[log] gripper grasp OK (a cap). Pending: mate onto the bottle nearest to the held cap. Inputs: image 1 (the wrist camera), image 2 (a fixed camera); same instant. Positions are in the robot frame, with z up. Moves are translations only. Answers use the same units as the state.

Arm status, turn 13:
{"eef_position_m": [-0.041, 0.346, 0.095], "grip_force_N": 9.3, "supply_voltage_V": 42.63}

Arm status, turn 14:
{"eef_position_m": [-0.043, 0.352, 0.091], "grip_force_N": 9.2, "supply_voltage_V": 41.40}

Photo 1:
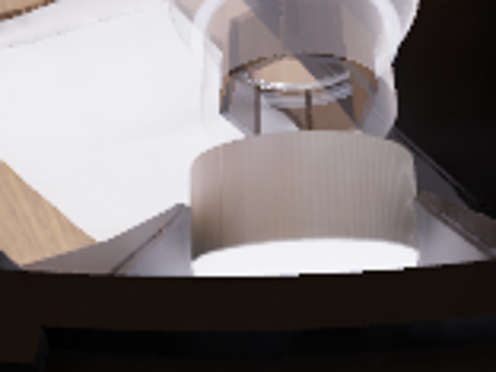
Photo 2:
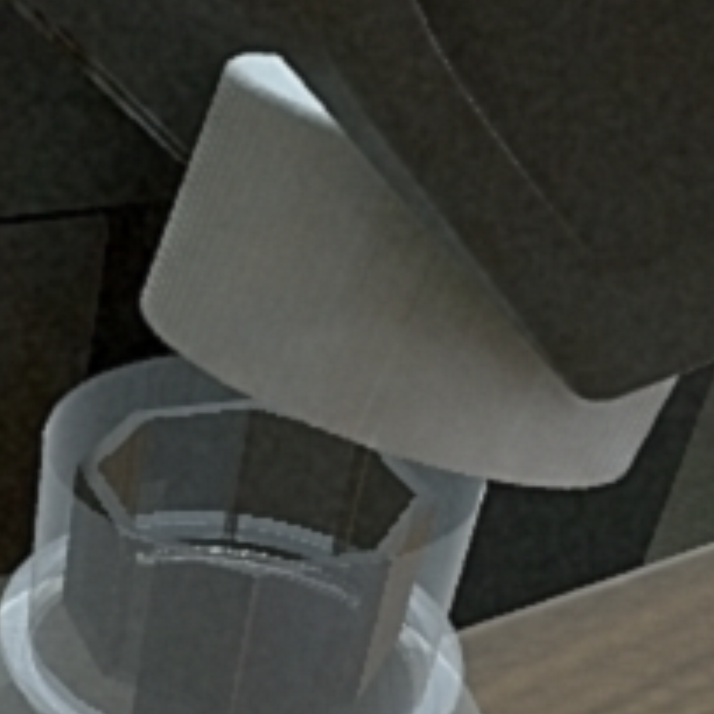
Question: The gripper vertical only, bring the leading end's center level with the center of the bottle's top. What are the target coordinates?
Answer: [-0.043, 0.352, 0.085]
